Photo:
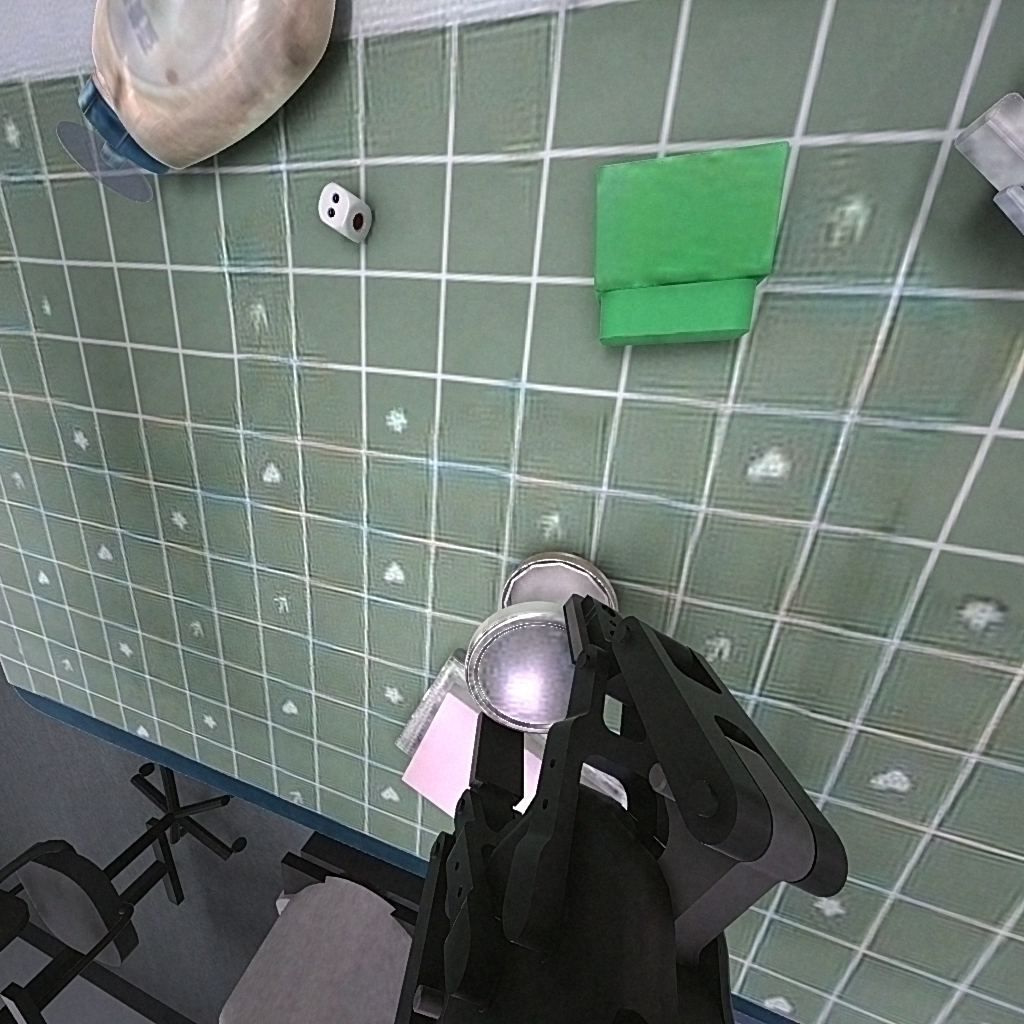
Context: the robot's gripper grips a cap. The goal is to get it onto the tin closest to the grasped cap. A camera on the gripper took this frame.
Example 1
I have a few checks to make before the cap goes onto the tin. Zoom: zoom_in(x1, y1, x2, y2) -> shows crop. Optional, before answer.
zoom_in(410, 530, 680, 800)
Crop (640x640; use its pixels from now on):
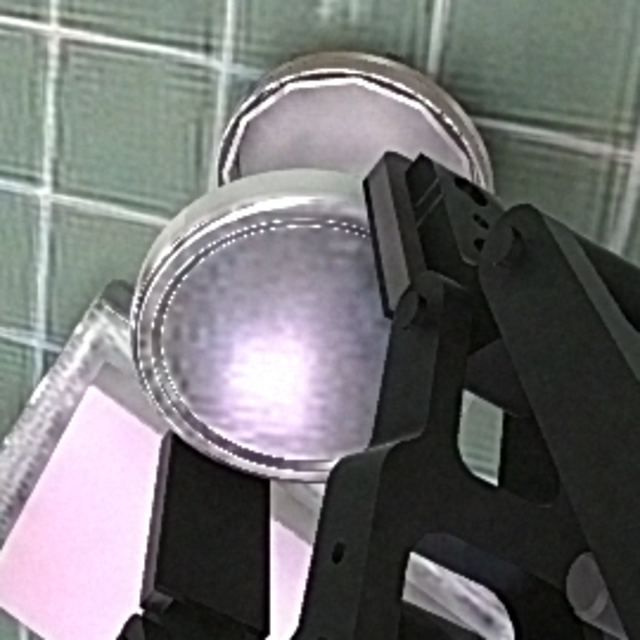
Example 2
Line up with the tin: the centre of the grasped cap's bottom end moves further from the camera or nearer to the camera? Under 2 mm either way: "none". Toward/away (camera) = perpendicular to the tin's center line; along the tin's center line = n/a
nearer
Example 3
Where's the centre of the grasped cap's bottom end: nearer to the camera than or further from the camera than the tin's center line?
further
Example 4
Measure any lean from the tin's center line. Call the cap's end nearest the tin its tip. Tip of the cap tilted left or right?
Left
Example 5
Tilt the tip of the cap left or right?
Right
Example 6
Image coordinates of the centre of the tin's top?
(345, 197)
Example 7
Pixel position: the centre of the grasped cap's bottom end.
(306, 317)
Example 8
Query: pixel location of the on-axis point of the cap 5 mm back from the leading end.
(306, 335)
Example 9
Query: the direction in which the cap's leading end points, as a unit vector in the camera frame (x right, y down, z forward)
[0.05, -0.33, 0.94]
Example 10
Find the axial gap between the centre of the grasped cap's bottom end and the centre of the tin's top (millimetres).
39.5
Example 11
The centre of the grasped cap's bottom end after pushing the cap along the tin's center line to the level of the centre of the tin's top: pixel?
(342, 212)
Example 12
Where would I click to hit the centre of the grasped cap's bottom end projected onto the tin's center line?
(309, 299)
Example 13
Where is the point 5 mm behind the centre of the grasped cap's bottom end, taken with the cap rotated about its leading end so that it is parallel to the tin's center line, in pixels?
(300, 333)
